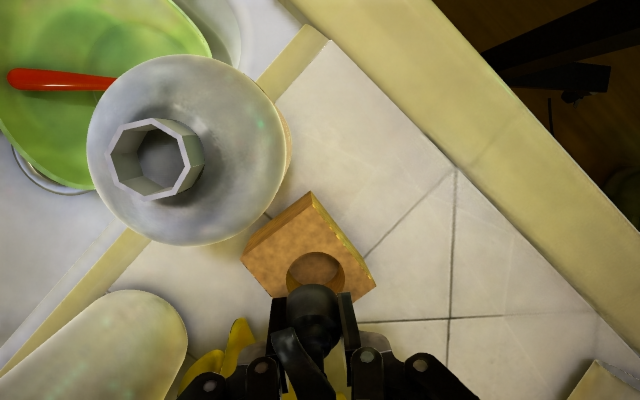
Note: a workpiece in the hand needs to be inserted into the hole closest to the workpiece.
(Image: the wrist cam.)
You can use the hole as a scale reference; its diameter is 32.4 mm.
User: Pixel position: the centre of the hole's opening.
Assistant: (315, 280)
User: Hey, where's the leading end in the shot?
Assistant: (311, 304)
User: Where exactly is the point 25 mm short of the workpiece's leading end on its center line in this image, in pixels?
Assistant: (314, 343)
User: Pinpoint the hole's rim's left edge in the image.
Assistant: (285, 282)
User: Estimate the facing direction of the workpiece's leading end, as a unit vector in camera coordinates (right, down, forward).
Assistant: [-0.06, -0.44, 0.89]
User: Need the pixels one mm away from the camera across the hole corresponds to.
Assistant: 1.7
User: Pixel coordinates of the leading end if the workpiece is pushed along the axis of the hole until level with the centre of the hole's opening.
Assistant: (310, 290)
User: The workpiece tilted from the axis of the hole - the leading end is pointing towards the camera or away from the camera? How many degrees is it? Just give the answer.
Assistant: 16° towards
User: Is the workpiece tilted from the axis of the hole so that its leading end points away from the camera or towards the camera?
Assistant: Towards
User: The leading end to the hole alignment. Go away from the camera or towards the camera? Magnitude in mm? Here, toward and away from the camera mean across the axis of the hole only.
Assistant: 5.7 mm towards
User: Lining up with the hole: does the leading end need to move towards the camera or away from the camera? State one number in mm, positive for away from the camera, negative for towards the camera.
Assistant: -5.7
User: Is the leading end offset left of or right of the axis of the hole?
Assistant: Left
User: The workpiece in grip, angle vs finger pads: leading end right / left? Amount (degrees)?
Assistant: 0°
